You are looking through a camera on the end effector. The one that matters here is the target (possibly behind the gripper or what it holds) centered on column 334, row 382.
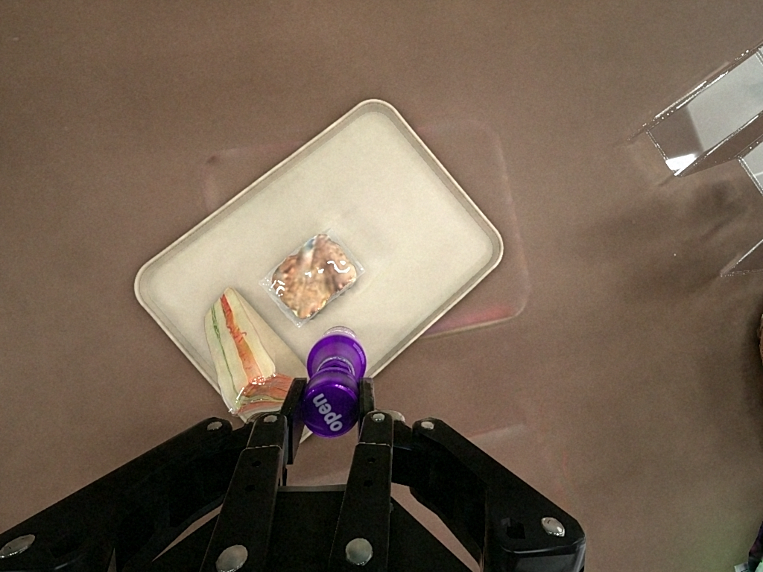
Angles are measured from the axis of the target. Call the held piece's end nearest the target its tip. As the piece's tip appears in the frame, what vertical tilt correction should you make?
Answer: Tip tilted down
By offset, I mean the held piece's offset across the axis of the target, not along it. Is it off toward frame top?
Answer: Yes
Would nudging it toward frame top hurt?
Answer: Yes
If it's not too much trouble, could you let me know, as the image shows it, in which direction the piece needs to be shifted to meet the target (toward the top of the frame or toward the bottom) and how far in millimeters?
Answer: Toward the bottom of the frame, 1.7 mm
